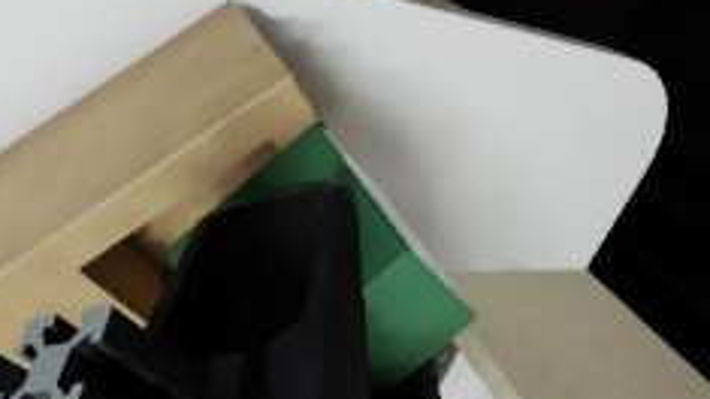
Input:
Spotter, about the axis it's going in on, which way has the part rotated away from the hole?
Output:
Counterclockwise

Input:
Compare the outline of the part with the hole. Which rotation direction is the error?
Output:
Counterclockwise

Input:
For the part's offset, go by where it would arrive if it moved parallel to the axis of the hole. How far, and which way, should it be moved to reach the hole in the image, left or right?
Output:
13.7 mm left

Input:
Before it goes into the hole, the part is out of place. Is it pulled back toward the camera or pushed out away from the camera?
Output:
Pulled back

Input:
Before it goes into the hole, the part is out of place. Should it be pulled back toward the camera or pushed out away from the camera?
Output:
Pushed out

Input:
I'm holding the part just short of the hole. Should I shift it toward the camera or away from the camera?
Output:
I should shift it away from the camera.
